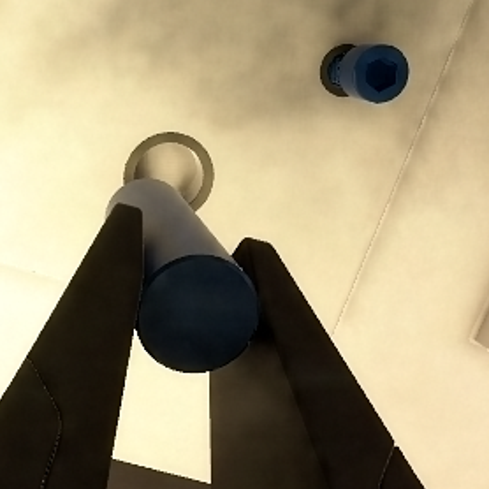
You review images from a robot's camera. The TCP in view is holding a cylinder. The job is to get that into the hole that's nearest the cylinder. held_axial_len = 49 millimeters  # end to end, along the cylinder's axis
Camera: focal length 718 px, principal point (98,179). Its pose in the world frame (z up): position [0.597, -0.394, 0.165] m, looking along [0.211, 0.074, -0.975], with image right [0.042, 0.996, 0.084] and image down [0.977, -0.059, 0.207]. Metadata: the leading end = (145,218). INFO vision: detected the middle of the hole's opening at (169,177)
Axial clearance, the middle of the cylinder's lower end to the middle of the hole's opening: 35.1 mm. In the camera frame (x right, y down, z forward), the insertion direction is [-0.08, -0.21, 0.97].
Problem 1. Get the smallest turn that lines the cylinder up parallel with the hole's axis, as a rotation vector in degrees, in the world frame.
[-1, 1, 0]

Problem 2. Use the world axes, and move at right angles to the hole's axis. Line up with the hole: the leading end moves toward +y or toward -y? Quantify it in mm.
10.9 mm +y

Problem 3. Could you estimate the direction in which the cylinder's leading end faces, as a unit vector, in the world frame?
[0.01, 0.01, -1.00]

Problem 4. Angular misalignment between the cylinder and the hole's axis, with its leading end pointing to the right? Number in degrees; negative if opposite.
1

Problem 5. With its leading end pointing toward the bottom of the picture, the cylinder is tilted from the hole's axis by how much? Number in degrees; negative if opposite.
0

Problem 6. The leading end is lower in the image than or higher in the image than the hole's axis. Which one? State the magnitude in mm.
0.6 mm lower

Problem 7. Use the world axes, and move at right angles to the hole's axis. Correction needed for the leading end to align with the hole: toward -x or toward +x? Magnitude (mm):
0.1 mm -x

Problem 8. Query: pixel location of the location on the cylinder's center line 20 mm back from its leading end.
(162,248)

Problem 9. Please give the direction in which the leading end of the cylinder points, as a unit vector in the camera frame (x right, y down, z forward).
[-0.07, -0.20, 0.98]

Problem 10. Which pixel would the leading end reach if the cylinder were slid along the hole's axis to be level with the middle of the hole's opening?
(124,180)

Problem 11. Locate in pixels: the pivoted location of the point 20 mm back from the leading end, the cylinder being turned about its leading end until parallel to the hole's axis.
(163,249)

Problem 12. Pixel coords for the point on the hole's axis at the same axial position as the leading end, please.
(201,214)
